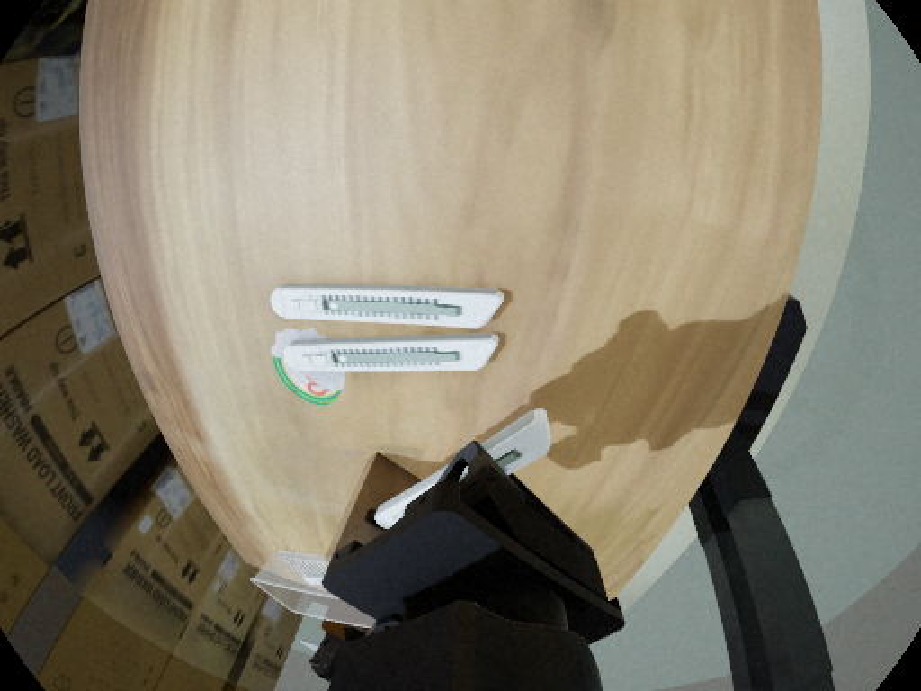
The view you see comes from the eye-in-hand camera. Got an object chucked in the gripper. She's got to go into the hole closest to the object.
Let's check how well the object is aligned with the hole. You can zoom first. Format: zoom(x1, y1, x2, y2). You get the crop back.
zoom(290, 410, 470, 590)
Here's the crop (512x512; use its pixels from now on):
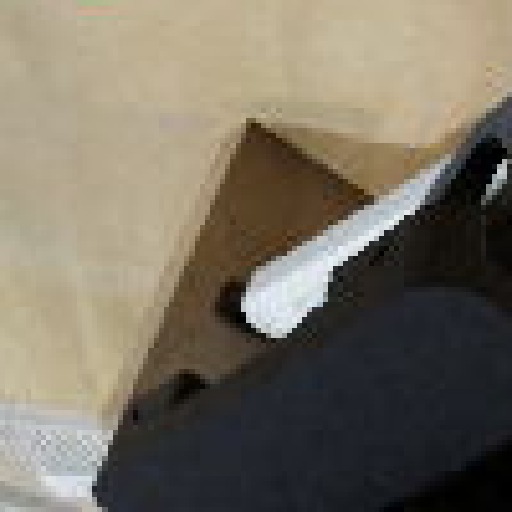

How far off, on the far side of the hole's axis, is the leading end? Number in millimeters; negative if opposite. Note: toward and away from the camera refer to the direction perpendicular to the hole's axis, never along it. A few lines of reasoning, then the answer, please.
Leading end at x=266, y=315, hole at x=260, y=317
Gap along the axis ≈ 6.1 mm
Pushed straight in, it lands at x=255, y=322
Its miss has a component of 7.4 px to the near side
Scale that way ≈ 3.01 px/mm
Offset = 7.4 / 3.01 = 2.5 mm
So: -2.5

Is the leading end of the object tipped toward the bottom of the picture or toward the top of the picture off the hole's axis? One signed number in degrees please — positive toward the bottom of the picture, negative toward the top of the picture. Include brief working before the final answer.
Leading end at x=266, y=315
20 mm back along its center line: x=308, y=293
If it were straight, that would be at x=306, y=290
The difference has a component of 4.4 px toward the bottom of the picture
At about 4.04 px/mm, that's 4.4 / 4.04 = 1.1 mm
Its back end leans asin(1.1 / 20) = 3° that way, so its leading end points toward the top of the picture
So: -3

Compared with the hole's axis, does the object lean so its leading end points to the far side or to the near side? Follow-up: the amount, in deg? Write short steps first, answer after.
Leading end at x=266, y=315
20 mm back along its center line: x=308, y=293
If it were straight, that would be at x=306, y=290
The difference has a component of 0.3 px to the far side
At about 3.12 px/mm, that's 0.3 / 3.12 = 0.1 mm
Its back end leans asin(0.1 / 20) = 0° that way
So: 0 degrees
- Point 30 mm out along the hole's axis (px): x=320, y=280
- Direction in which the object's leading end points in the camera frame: [-0.66, 0.58, 0.47]
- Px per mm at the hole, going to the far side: 3.0
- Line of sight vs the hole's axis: 36 degrees
